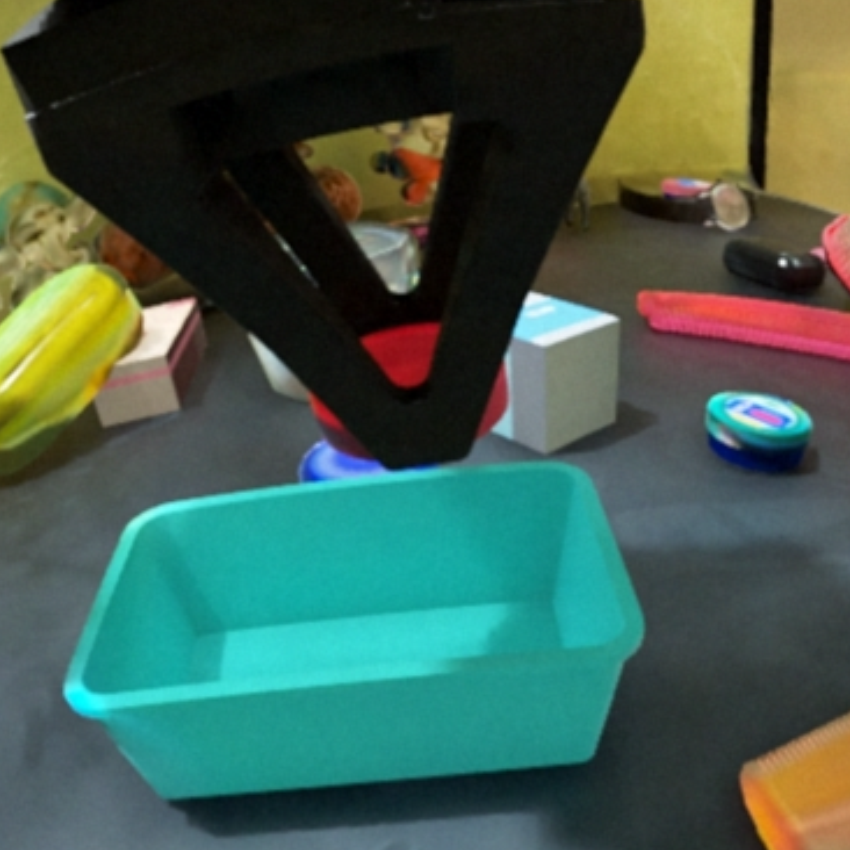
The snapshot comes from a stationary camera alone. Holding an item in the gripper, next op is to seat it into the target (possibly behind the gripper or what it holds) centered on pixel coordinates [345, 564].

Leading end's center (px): x=414, y=409
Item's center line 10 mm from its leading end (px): x=404, y=363
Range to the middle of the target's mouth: 16.1 cm
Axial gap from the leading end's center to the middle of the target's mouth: 28.5 mm
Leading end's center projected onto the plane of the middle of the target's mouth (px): x=427, y=534
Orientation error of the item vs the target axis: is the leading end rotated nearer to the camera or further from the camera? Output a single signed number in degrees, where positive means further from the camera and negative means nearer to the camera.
+5
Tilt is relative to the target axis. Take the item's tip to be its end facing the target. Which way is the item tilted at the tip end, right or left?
Right
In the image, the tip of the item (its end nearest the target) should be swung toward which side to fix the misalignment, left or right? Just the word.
left
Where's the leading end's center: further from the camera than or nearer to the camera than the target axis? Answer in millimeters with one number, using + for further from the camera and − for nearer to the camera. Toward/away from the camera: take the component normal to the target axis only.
+6.1
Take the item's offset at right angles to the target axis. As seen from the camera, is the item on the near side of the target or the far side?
far
